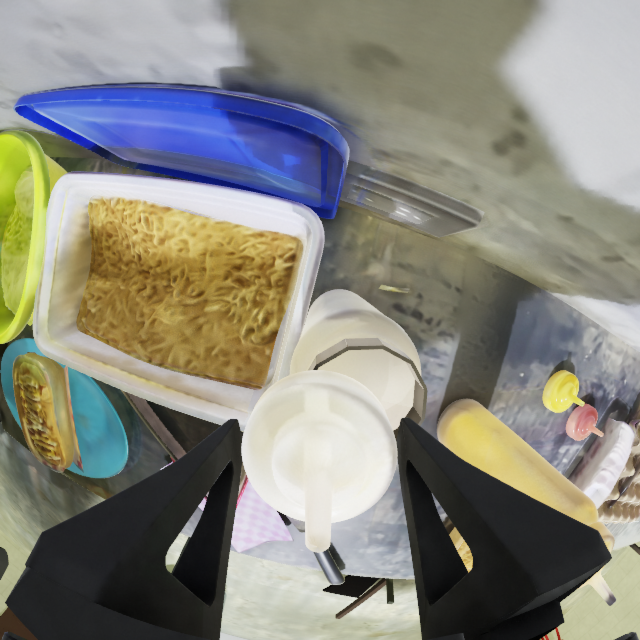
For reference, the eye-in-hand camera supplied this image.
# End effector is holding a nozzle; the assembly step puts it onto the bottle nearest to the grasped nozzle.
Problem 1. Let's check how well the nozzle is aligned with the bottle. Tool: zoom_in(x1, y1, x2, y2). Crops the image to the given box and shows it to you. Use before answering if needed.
zoom_in(220, 280, 580, 640)
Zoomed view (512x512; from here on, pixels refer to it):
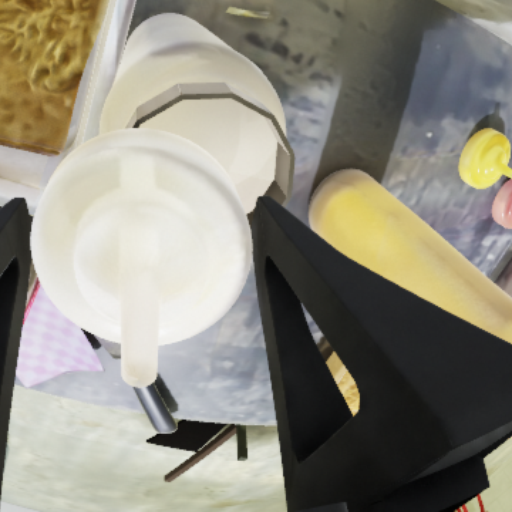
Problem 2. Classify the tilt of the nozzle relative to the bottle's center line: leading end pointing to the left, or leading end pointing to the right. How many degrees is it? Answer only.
0°
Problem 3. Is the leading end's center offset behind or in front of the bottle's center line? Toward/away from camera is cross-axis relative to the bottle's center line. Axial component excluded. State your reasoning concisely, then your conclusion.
Leading end at [141, 229], bottle at [205, 182]
Gap along the axis ≈ 4.7 mm
Pushed straight on, it lands at [141, 220]
Its miss has a component of 29.6 px away from the viewer
Scale that way ≈ 3.25 px/mm
Offset = 29.6 / 3.25 = 9.1 mm
=> behind
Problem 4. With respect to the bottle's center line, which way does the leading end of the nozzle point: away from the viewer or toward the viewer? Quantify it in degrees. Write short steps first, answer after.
Leading end at [141, 229]
50 mm back along its center line: [138, 362]
If it were straight, that would be at [139, 372]
The difference has a component of 9.7 px toward the viewer
At about 3.74 px/mm, that's 9.7 / 3.74 = 2.6 mm
Its rear end leans asin(2.6 / 50) = 3° that way, so its leading end points away from the viewer
=> away, 3°
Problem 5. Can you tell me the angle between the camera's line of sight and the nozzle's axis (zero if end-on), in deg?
28°
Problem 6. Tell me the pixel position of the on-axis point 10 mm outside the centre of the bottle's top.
[210, 199]
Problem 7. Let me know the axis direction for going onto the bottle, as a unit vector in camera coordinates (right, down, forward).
[0.01, -0.15, 0.99]
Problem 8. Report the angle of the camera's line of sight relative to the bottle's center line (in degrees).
26°
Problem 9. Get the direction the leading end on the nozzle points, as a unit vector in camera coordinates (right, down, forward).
[0.01, -0.10, 0.99]
